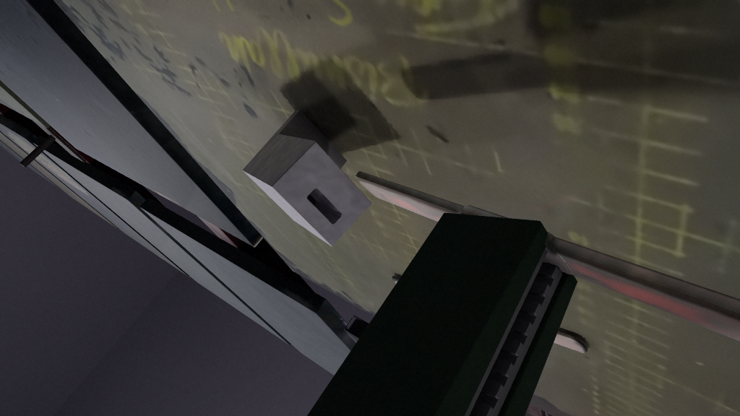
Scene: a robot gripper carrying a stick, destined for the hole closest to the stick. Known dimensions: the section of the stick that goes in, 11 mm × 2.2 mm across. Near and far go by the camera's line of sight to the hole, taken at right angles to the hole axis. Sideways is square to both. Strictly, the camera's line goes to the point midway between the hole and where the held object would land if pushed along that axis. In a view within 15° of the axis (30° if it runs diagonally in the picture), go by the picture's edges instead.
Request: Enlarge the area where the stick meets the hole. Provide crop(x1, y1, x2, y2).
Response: crop(290, 70, 500, 280)
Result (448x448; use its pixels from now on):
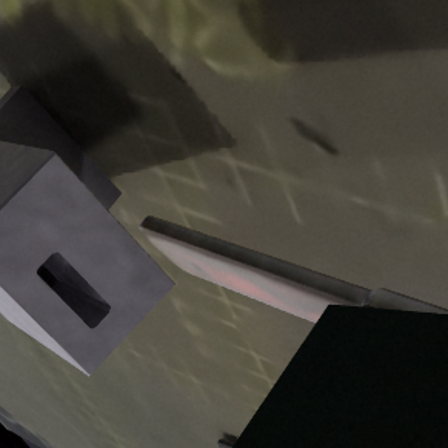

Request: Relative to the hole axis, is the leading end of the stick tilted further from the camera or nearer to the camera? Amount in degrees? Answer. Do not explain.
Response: nearer, 9°

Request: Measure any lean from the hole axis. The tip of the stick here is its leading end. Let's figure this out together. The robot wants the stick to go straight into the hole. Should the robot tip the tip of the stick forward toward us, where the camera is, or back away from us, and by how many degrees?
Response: Back away from us, 9 degrees.

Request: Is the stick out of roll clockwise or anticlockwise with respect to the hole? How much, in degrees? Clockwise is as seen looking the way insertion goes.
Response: anticlockwise, 5°

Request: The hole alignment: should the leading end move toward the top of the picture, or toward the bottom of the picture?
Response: down

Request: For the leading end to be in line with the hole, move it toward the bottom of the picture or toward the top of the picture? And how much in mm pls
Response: down, 11.5 mm

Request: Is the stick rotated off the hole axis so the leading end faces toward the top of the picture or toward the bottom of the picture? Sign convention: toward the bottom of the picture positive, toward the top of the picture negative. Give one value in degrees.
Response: 0
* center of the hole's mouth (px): (74, 290)
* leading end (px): (158, 240)
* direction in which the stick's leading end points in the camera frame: [-0.53, -0.23, 0.82]

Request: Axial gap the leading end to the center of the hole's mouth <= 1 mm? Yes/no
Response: no
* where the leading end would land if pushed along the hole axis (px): (103, 222)
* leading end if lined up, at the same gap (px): (126, 317)
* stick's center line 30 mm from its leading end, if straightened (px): (260, 273)
